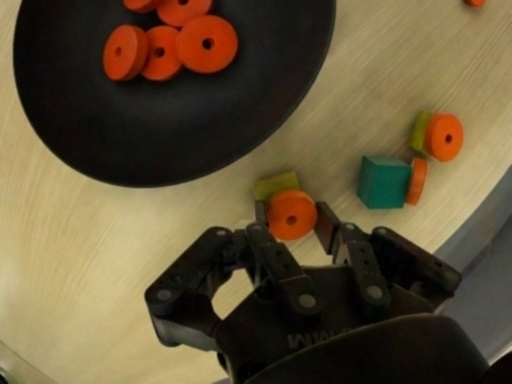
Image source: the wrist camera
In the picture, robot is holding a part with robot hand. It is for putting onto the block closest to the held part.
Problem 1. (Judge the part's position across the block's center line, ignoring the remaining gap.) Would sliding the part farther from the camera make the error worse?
Yes

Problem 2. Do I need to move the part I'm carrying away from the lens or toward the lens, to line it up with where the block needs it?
I need to move it toward the lens.

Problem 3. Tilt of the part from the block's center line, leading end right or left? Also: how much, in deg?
0°

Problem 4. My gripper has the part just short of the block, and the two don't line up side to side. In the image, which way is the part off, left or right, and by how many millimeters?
Right, 4.0 mm

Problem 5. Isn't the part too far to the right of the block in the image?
Yes
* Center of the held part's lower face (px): (289, 212)
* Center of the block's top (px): (280, 201)
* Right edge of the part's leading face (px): (313, 205)
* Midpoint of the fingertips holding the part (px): (288, 212)
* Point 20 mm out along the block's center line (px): (283, 214)
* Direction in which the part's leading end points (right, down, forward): [-0.04, -0.47, 0.88]
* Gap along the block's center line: 3.8 mm
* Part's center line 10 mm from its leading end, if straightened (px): (291, 219)
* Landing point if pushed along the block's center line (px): (288, 209)
